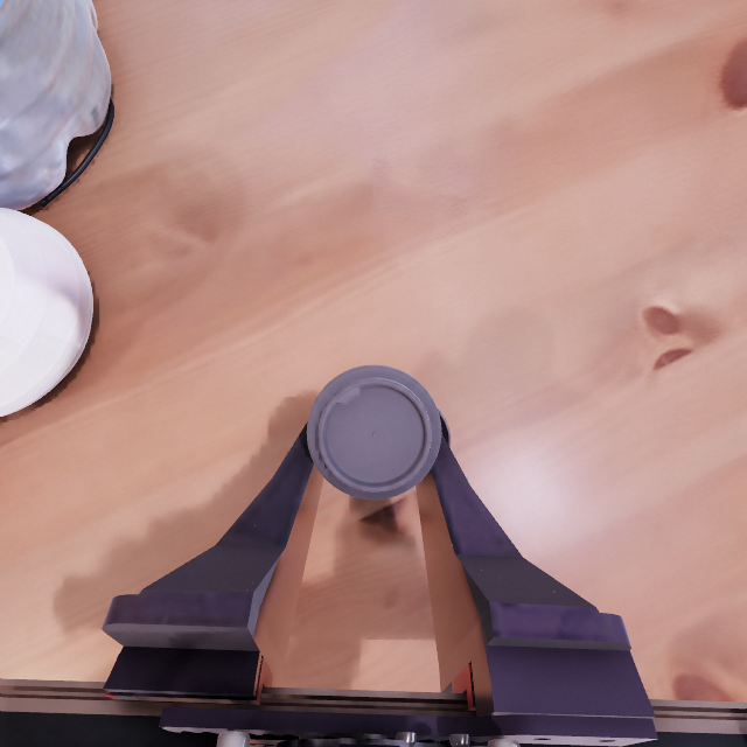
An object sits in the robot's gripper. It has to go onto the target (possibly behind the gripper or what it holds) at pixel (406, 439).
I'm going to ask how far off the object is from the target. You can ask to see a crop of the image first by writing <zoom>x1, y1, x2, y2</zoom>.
<zoom>290, 350, 540, 600</zoom>
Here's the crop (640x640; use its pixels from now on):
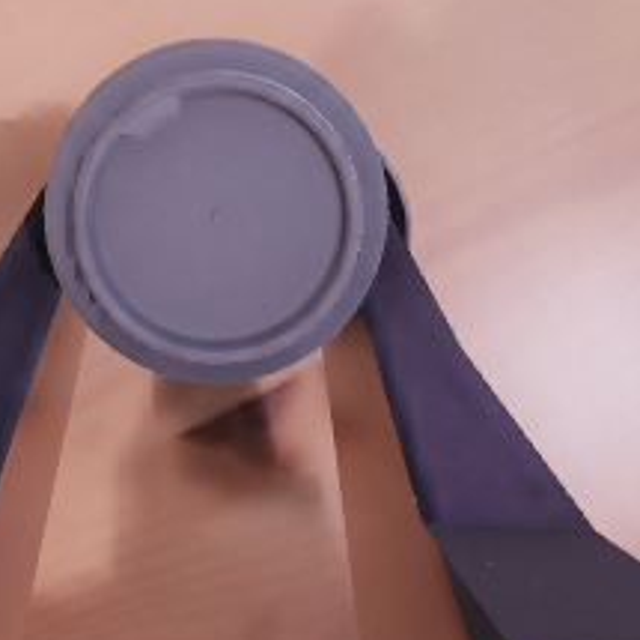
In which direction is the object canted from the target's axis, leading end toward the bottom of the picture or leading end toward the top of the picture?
up
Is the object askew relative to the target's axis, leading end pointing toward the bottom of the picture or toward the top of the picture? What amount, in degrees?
13° up
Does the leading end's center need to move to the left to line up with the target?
no
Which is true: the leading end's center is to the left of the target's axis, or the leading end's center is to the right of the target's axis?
left
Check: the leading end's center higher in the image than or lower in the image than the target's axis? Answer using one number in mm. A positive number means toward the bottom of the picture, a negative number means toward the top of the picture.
0
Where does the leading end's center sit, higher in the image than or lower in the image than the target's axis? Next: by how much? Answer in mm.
0 mm
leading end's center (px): [216, 208]
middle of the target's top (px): [298, 228]
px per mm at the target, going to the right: 7.4
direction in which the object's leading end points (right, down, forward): [-0.03, -0.03, 1.00]
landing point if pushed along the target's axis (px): [215, 229]
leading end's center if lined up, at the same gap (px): [320, 206]
